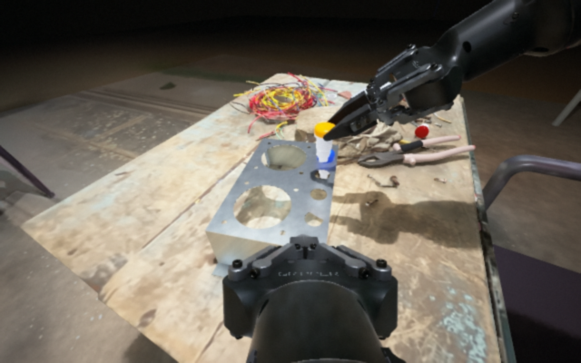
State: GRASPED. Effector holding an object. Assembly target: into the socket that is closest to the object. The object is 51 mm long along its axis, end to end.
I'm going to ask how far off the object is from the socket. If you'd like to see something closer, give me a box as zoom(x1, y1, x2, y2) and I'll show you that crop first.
zoom(280, 120, 380, 220)
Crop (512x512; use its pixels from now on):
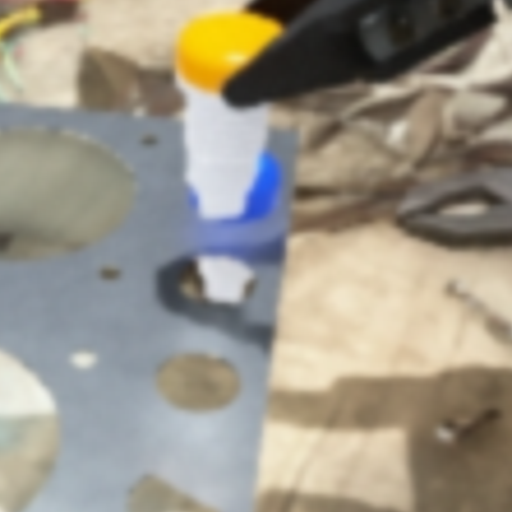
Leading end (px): (218, 204)
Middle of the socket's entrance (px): (217, 279)
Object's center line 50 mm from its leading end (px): (235, 30)
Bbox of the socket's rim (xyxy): [179, 255, 256, 304]
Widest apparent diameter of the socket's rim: 77 px
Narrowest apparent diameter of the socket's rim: 49 px
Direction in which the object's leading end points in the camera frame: [0.02, 0.74, 0.67]
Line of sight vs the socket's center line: 51°
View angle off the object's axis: 54°
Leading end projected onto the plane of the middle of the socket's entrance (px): (212, 278)
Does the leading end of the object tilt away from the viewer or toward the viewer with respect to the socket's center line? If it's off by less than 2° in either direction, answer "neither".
neither
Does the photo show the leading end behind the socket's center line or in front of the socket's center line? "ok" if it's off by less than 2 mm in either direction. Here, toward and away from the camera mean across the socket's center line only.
ok
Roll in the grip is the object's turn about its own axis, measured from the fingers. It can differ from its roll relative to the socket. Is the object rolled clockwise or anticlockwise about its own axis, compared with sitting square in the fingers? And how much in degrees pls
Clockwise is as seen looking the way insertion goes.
Hard to tell from this view: probably between 5° clockwise and 28° anticlockwise. A closer look or another angle would help.
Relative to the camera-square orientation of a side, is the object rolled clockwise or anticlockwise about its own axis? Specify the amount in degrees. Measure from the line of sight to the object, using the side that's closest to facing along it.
Can't tell exactly from this view: somewhere between 14° clockwise and 19° anticlockwise. I'd look again from closer, or from another side.
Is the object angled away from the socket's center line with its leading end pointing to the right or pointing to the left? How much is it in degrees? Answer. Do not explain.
Left, 1°
